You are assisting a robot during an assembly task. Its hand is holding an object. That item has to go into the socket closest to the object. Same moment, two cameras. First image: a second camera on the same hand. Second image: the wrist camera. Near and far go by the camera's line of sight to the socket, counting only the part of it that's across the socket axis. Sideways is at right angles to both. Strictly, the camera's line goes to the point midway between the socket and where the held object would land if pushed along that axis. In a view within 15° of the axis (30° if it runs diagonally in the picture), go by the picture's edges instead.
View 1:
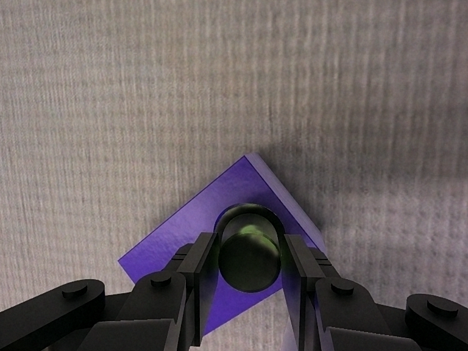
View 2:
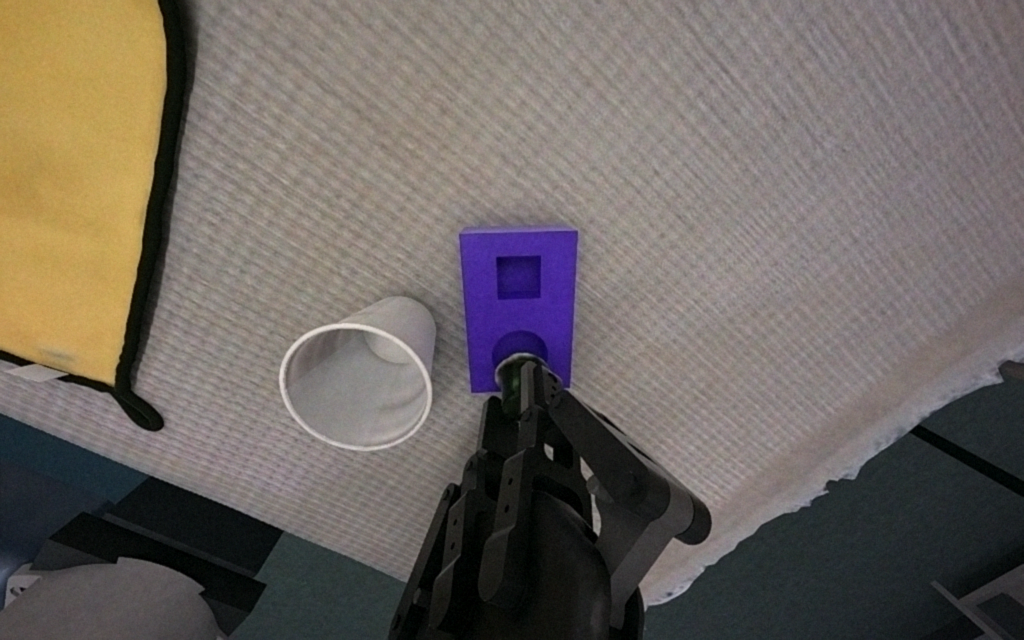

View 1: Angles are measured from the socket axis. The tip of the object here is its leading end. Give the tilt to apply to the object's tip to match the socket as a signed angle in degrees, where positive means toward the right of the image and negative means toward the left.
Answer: +8°
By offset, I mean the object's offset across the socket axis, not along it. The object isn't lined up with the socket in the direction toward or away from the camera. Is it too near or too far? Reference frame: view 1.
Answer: Too near
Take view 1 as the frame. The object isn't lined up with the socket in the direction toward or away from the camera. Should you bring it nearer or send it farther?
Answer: Farther
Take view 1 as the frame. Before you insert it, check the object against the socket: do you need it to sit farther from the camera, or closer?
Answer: Farther
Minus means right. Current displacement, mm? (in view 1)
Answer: -2 mm
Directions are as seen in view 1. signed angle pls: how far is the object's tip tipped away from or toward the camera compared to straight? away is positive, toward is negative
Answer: +8°
